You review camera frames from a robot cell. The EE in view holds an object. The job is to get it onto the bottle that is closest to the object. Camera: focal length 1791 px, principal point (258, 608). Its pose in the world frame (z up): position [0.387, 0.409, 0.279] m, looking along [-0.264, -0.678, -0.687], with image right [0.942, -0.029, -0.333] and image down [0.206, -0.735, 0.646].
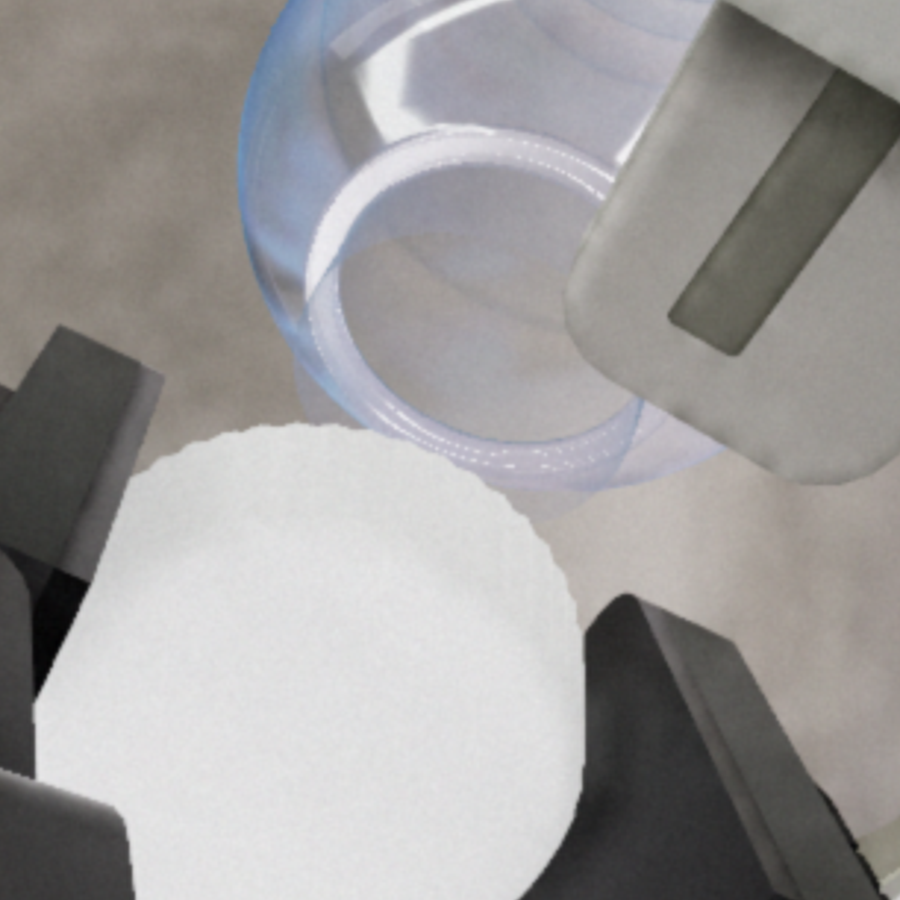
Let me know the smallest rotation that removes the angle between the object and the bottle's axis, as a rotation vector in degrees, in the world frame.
[10, -13, 0]

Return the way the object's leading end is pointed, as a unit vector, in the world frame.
[-0.22, -0.18, -0.96]

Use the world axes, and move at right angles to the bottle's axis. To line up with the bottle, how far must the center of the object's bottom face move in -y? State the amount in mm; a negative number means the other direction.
1.7

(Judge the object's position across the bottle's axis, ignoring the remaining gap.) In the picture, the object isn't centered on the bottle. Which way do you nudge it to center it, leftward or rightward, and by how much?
Rightward, 1.3 mm

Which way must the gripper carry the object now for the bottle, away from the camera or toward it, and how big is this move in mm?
Away from the camera, 1.4 mm.

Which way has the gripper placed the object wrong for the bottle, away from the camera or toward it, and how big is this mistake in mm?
Toward the camera, 1.4 mm.

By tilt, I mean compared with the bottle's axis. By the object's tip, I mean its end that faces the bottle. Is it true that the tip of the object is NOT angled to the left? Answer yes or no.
no

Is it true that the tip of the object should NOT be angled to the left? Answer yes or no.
yes

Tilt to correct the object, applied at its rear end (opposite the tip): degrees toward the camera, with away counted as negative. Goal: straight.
-14°

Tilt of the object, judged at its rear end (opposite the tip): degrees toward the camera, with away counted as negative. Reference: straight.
14°

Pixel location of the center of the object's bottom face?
(314, 659)

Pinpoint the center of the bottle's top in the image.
(493, 317)

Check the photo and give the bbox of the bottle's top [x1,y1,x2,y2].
[302, 129, 699, 481]

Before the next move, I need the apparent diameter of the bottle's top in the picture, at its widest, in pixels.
406 px

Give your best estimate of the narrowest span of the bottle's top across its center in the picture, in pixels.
337 px

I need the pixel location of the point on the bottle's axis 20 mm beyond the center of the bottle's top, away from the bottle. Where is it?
(421, 474)

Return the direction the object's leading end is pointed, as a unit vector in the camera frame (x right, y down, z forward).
[0.12, -0.53, 0.84]

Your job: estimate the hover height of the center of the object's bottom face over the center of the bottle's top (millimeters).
41.0 mm

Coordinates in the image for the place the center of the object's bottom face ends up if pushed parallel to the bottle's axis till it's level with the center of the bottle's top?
(484, 296)

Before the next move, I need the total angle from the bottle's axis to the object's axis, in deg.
16°
